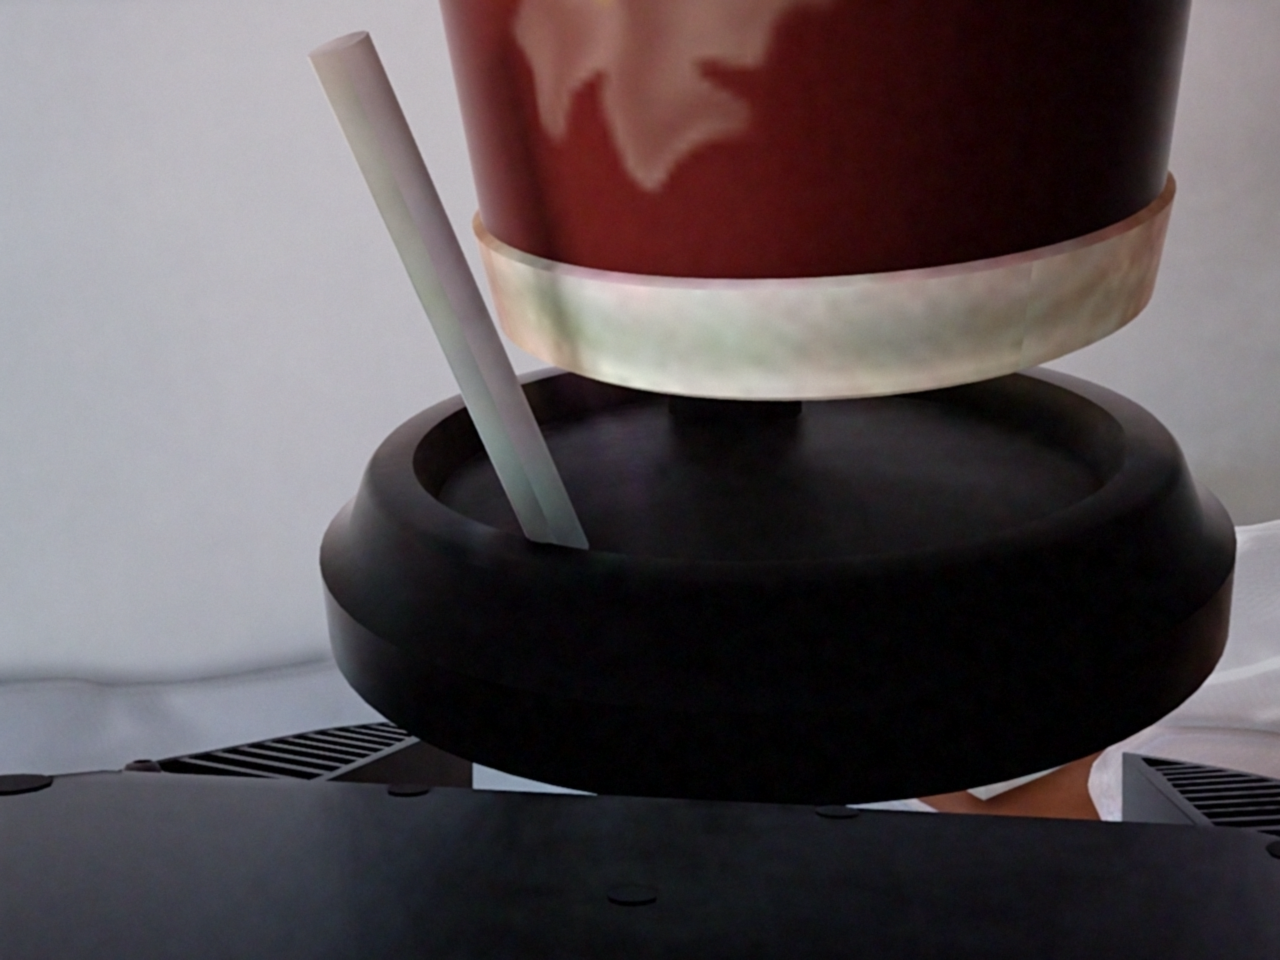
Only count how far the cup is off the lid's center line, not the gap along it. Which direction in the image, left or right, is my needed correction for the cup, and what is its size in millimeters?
Left, 5.6 mm

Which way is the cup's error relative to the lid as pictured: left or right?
Right

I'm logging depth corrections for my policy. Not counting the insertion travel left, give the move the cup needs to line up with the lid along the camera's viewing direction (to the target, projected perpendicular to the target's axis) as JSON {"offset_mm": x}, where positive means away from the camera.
{"offset_mm": -1.9}

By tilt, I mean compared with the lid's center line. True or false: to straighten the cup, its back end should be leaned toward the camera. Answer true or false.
false

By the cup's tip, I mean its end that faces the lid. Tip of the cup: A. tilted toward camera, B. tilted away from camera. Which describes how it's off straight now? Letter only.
B
